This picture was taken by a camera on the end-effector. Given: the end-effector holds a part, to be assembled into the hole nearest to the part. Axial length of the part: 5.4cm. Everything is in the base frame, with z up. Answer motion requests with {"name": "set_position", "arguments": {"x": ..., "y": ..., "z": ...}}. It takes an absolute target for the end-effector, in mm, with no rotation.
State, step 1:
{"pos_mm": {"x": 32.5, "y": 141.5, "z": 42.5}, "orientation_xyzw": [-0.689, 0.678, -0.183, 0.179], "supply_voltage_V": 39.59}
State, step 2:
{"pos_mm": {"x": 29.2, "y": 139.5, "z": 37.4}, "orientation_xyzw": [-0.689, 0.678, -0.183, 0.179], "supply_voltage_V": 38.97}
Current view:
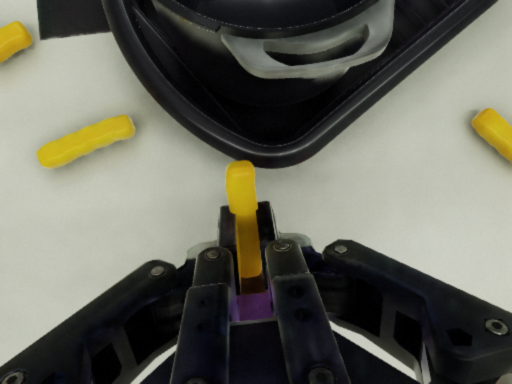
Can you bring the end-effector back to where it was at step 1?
{"name": "set_position", "arguments": {"x": 32.5, "y": 141.5, "z": 42.5}}
